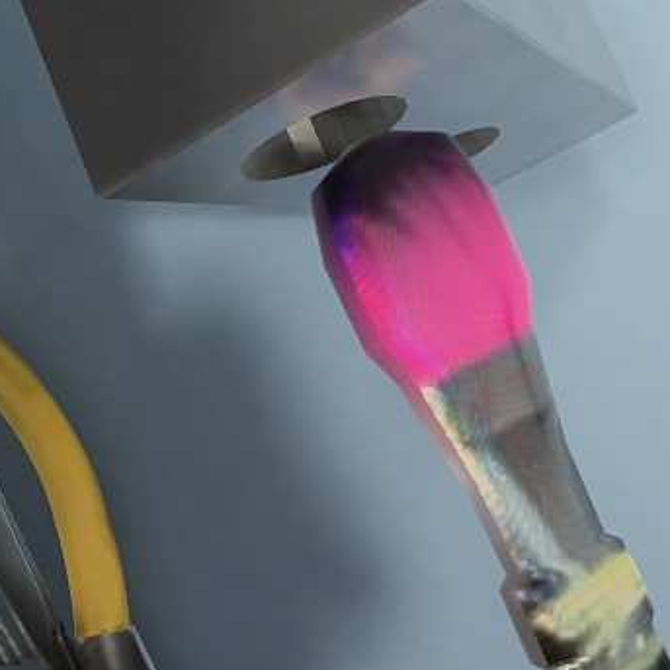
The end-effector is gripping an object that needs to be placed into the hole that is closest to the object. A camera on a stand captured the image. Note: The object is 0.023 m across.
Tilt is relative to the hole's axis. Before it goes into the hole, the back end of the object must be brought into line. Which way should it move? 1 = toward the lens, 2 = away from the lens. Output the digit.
2
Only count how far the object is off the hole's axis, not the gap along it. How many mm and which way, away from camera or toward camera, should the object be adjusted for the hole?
4.9 mm away from the camera.
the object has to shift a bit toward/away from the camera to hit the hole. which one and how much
away, 4.9 mm
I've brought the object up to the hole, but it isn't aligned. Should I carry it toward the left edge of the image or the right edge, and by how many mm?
The left edge, 5.1 mm
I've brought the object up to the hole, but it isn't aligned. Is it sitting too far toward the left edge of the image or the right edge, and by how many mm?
The right edge, 5.1 mm
